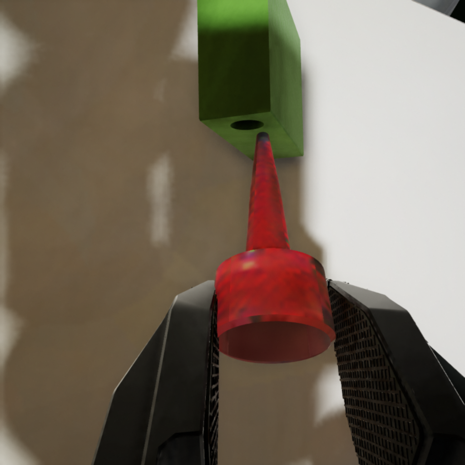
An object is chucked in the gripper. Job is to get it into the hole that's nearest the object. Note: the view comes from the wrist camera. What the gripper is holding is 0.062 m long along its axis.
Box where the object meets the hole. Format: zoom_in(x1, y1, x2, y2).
zoom_in(210, 90, 370, 250)
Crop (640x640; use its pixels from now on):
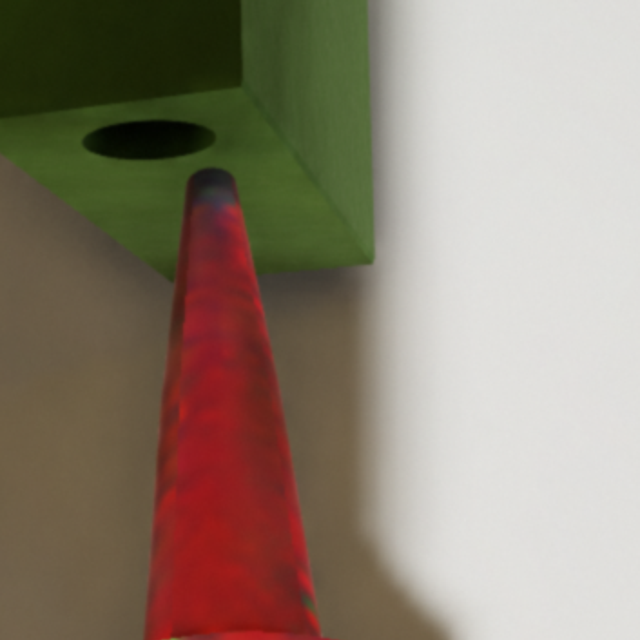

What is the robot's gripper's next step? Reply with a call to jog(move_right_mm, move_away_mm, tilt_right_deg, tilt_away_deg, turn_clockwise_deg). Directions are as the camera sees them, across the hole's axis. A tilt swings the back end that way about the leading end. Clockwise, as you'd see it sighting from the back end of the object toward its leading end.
jog(-4.3, -1.8, -1, 30, 0)
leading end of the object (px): [210, 184]
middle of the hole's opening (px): [149, 140]
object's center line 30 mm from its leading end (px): [228, 527]
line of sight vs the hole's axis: 73 degrees
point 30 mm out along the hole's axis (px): [158, 559]
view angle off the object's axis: 44 degrees
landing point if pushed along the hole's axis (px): [209, 146]
